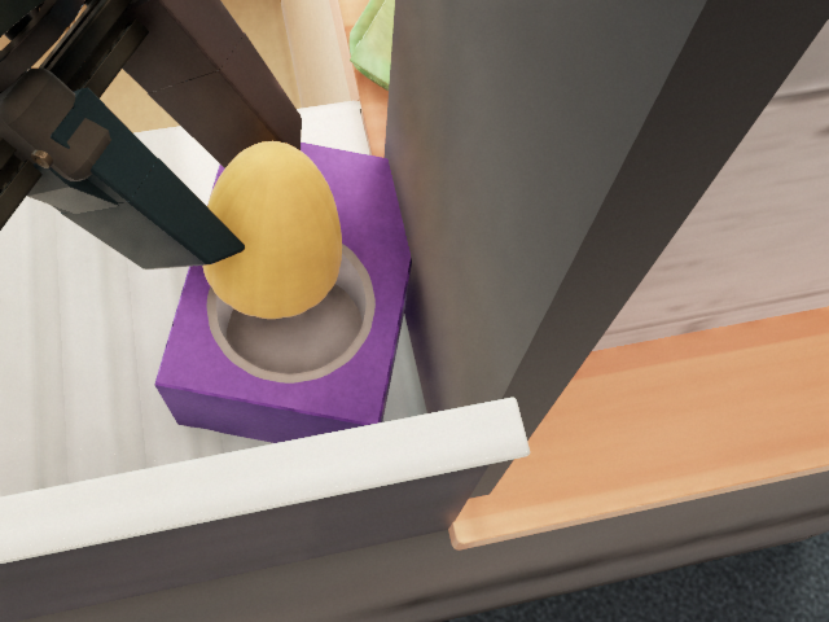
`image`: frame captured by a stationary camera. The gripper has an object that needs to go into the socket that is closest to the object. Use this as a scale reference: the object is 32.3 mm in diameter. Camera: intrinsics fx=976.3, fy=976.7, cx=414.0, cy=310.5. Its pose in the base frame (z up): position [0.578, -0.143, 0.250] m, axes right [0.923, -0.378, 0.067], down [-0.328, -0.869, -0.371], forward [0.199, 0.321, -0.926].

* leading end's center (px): [272, 256]
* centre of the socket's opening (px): [291, 303]
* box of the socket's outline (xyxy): [216, 235, 366, 374]
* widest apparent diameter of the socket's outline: 150 px
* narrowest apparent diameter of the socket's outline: 137 px
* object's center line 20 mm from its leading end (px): [272, 215]
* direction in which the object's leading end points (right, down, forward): [-0.14, 0.39, 0.91]
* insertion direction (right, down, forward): [-0.07, 0.37, 0.93]
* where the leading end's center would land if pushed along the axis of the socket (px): [273, 264]
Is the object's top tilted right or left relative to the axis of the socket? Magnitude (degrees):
4 degrees right
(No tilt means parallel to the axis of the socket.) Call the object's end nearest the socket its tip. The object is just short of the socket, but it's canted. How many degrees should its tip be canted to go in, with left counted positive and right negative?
-4°
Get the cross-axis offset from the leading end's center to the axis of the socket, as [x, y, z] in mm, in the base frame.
[0.7, -10.9, 0.0]
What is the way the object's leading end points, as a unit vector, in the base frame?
[-0.08, 0.00, -1.00]
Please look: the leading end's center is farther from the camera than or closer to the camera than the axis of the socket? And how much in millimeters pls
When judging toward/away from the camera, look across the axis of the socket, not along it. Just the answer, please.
11 mm farther
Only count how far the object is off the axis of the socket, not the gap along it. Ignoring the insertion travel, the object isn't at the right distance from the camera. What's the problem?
It's too far from the camera.
